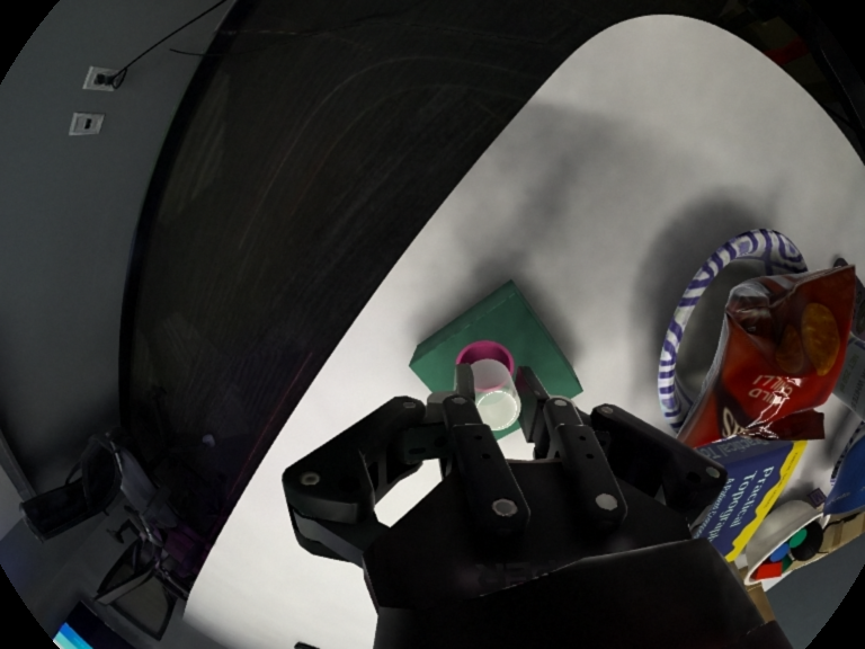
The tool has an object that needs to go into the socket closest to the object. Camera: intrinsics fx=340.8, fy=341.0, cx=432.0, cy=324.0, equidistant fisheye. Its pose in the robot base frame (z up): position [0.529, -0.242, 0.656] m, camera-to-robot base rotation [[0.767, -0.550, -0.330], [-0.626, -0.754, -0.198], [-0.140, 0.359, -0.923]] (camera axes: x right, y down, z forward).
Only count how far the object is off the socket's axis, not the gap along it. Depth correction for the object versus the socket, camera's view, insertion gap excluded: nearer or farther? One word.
nearer

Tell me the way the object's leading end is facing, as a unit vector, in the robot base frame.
[-0.22, -0.07, -0.97]

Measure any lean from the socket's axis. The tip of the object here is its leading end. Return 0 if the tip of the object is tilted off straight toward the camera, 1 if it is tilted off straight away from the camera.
1

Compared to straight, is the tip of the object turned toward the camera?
No

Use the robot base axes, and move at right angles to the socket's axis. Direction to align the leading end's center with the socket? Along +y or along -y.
+y

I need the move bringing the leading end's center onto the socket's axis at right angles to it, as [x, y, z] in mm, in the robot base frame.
[1.6, 4.0, 0.0]

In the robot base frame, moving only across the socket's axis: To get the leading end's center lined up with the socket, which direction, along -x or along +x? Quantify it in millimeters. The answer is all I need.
+x, 2 mm

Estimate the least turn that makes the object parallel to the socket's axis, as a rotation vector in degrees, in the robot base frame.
[4, -12, 0]

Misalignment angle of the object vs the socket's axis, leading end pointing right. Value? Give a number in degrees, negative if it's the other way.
-7.7

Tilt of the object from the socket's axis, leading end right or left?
left

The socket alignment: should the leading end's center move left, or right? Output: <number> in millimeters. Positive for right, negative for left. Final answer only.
-1

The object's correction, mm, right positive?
-1 mm
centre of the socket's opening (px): (484, 367)
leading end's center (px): (486, 382)
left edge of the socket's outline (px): (459, 367)
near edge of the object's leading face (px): (486, 358)
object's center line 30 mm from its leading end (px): (495, 404)
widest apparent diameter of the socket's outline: 51 px
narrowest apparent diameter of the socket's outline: 45 px
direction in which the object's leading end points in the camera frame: [0.02, -0.18, 0.98]
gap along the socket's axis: 10 mm
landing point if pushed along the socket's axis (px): (486, 373)
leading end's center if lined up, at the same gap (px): (484, 376)
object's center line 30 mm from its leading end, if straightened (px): (486, 415)
